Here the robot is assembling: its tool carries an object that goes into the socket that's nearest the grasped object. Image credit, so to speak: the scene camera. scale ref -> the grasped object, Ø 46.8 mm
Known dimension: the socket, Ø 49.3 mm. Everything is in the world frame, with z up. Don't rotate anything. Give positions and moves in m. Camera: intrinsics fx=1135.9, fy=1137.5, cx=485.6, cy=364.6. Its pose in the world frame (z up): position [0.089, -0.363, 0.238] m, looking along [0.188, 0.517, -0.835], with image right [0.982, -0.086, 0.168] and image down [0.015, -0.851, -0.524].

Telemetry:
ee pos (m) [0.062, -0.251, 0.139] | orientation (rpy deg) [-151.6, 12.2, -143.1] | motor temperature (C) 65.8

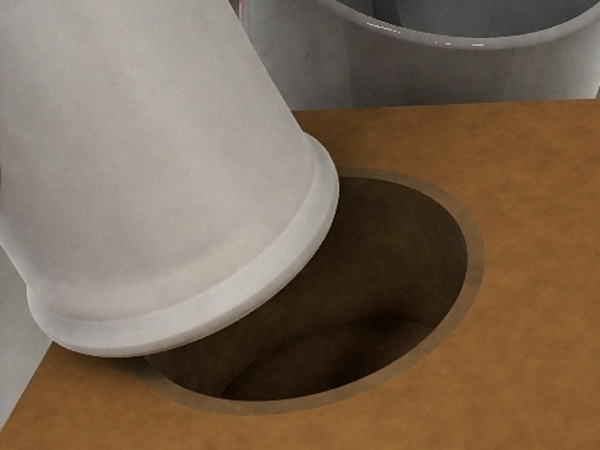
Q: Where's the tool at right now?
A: [0.062, -0.251, 0.139]
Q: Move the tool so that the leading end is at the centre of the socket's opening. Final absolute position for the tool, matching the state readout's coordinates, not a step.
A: [0.078, -0.255, 0.136]
